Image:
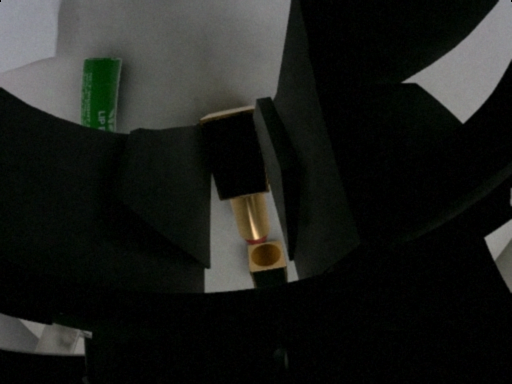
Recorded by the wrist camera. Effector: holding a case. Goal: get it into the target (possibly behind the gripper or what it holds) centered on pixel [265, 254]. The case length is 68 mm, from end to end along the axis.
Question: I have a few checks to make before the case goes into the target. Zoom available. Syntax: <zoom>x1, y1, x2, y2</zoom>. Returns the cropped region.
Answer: <zoom>140, 110, 360, 330</zoom>
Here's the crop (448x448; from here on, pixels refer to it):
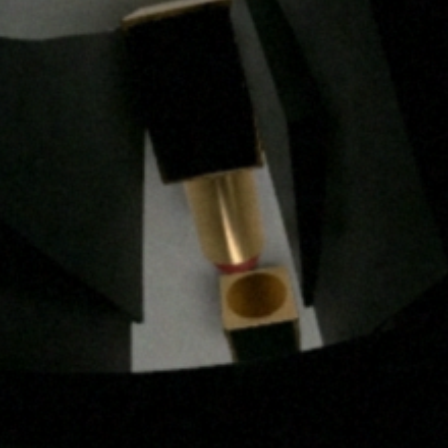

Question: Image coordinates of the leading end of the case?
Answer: x=237, y=260

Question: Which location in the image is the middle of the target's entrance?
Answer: x=256, y=294

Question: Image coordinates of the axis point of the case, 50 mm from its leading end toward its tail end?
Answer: x=197, y=81

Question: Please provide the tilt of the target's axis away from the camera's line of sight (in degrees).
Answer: 41.5 deg

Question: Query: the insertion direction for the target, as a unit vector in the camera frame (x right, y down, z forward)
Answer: [0.16, 0.83, 0.53]

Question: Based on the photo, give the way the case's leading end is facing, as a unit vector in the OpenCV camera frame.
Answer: [0.18, 0.89, 0.43]

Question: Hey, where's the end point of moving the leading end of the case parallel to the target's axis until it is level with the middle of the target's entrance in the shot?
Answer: x=248, y=312

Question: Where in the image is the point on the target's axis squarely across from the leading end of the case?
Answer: x=246, y=242

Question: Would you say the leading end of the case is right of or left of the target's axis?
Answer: left

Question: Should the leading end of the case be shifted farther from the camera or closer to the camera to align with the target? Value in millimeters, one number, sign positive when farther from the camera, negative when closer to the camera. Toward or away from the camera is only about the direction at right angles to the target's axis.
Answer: 6.4

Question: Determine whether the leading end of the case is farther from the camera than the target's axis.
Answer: no

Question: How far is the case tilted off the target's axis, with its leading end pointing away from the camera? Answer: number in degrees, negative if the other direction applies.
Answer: -6.5

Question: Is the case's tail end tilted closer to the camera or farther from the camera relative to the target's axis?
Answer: farther
